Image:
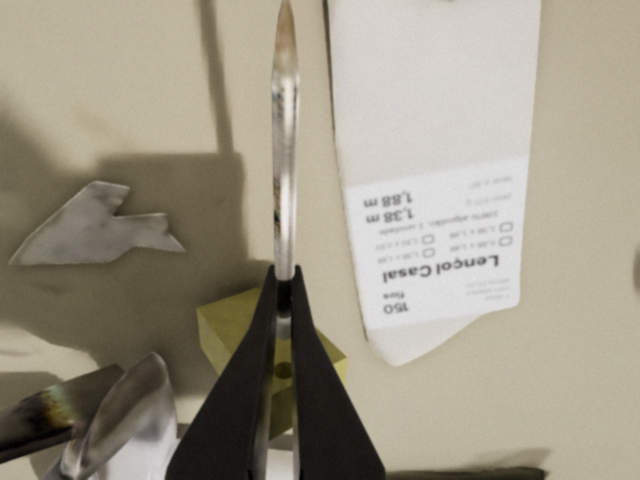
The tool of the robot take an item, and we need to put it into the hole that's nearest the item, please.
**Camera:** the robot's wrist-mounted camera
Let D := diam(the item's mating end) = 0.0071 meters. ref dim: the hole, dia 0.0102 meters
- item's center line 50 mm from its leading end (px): (284, 245)
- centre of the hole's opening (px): (284, 370)
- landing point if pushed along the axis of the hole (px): (283, 371)
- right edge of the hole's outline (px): (296, 370)
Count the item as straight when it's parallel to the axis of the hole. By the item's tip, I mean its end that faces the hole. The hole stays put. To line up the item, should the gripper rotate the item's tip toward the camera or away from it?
Rotate the tip 13° toward the camera.
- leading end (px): (284, 333)
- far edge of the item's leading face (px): (284, 326)
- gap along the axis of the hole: 21.9 mm
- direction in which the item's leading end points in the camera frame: [-0.06, 0.74, 0.67]
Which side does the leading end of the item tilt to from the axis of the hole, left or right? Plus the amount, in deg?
0 degrees
